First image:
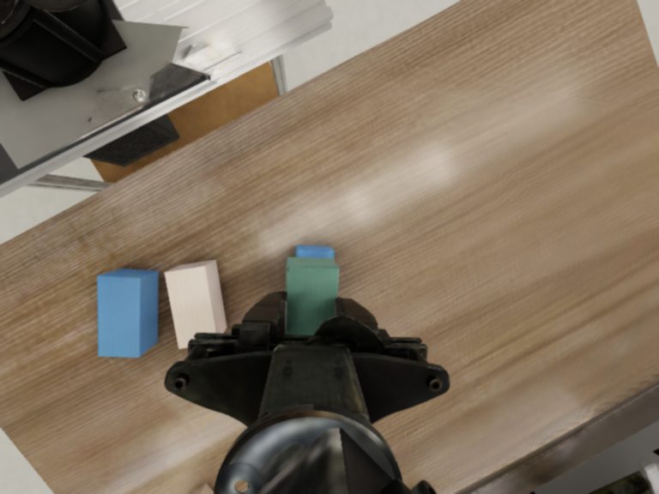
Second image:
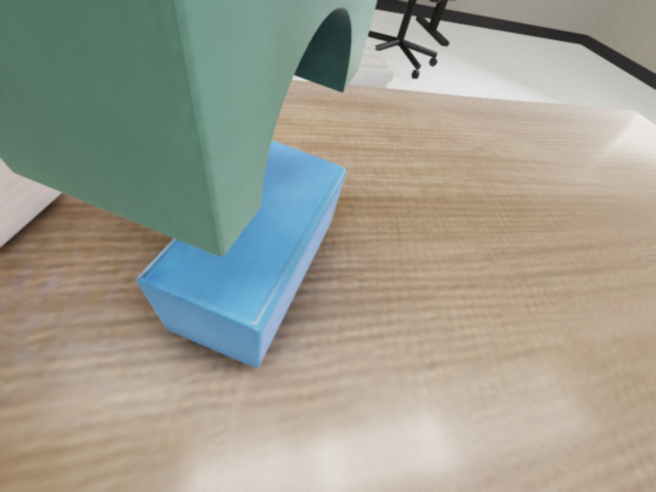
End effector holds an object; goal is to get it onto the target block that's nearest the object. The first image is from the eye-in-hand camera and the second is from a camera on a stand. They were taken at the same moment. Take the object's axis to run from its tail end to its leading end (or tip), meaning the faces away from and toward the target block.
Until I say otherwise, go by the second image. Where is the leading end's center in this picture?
x=240, y=106
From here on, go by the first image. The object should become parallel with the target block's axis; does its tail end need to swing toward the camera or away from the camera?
toward
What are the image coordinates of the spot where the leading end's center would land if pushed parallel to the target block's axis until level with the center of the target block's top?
x=307, y=291
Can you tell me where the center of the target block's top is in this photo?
x=313, y=288
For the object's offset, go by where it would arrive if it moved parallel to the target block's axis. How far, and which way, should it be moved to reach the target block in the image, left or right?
4.3 mm right
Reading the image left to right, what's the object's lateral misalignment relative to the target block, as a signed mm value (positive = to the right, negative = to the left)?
-4.3 mm
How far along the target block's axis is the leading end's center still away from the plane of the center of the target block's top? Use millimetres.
27.9 mm
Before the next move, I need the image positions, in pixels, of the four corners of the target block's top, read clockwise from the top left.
x=296, y=248, x=334, y=250, x=329, y=327, x=292, y=326
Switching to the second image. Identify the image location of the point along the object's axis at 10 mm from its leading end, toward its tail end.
x=236, y=47
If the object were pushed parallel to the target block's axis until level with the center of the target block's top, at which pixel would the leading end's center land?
x=246, y=209
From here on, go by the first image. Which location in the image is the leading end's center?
x=308, y=302
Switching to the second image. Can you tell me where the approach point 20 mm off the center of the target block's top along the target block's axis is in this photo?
x=264, y=144
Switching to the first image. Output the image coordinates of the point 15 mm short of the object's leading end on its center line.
x=308, y=310
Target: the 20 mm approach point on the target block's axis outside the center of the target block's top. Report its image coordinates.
x=314, y=296
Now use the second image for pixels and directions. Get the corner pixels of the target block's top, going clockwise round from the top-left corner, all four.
x=267, y=136, x=348, y=166, x=258, y=333, x=130, y=277
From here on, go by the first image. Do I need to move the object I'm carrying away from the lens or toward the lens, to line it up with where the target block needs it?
I need to move it toward the lens.
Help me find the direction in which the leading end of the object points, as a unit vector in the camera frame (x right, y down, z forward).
[-0.09, -0.16, 0.98]
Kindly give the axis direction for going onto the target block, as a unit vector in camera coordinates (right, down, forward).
[-0.08, -0.12, 0.99]
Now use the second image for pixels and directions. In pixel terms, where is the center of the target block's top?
x=264, y=209
